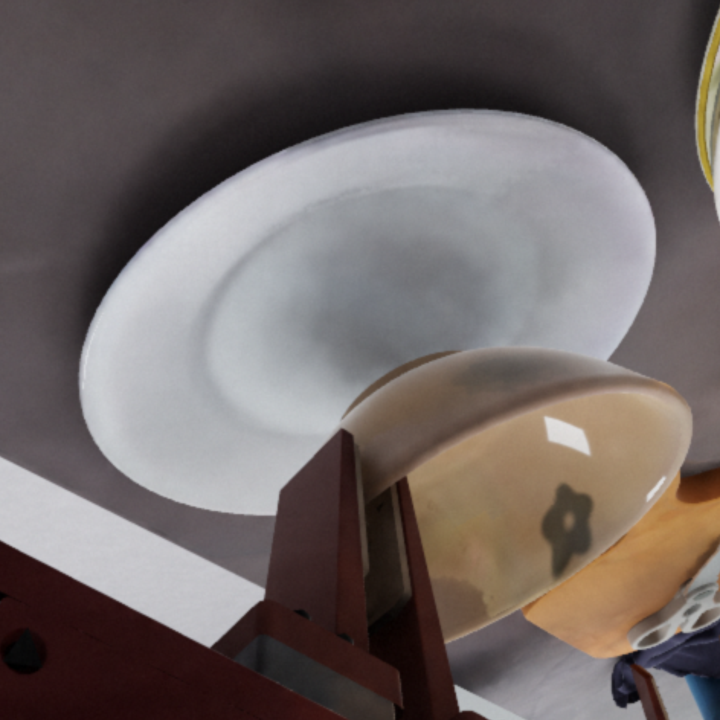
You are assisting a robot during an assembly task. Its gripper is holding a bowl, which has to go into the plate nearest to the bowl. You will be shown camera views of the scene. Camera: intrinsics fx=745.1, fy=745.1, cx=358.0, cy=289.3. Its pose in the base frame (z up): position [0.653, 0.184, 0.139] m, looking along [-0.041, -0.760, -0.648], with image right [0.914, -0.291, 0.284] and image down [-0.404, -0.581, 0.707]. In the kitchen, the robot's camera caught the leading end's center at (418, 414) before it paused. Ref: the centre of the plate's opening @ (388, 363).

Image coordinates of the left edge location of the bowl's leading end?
(337, 456)
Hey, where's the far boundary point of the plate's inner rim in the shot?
(435, 477)
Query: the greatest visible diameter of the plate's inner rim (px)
583 px
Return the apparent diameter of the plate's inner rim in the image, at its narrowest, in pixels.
341 px
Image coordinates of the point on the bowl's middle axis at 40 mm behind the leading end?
(477, 519)
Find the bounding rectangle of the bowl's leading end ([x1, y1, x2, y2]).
[334, 349, 497, 470]
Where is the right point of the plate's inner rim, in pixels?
(647, 258)
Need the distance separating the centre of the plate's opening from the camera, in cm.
22.9 cm
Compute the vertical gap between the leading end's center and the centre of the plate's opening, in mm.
6.0 mm
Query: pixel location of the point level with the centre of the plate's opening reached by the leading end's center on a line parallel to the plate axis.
(411, 399)
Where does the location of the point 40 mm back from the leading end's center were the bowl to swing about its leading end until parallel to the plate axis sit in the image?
(464, 526)
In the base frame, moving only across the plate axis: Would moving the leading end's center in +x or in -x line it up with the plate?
-x
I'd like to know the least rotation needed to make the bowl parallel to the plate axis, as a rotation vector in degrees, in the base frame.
[1, -6, 0]
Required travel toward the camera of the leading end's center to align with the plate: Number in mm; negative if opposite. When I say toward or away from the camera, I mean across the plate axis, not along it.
24.3
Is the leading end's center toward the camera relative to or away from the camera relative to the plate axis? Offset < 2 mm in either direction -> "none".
Away
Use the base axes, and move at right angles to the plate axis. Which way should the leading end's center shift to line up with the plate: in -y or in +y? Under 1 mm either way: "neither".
+y
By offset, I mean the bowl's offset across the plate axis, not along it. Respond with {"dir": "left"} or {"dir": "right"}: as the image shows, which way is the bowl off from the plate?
{"dir": "right"}
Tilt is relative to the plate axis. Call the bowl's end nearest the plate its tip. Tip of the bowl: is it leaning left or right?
Left.
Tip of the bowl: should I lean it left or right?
Right.
